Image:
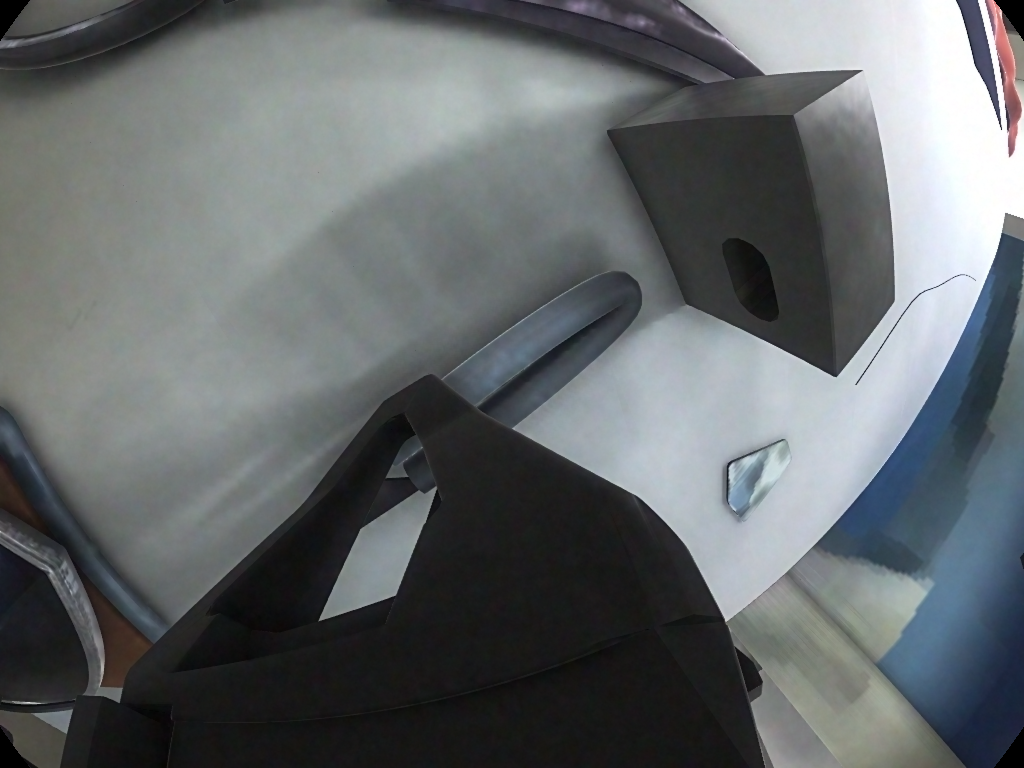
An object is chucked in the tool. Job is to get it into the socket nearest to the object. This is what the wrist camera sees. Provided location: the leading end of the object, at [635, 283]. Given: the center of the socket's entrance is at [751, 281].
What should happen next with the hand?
Swing the object's back end 4° further from the camera, pivoting on its leading end. Shift the object 17.4 mm toward the bottom of the picture and 8.3 mm nearer to the camera. Then slide it straight in.
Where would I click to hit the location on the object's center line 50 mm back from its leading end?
[470, 410]
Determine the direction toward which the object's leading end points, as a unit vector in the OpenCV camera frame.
[0.79, -0.61, 0.07]
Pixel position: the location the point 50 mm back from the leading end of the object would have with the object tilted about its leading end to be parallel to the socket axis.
[473, 411]
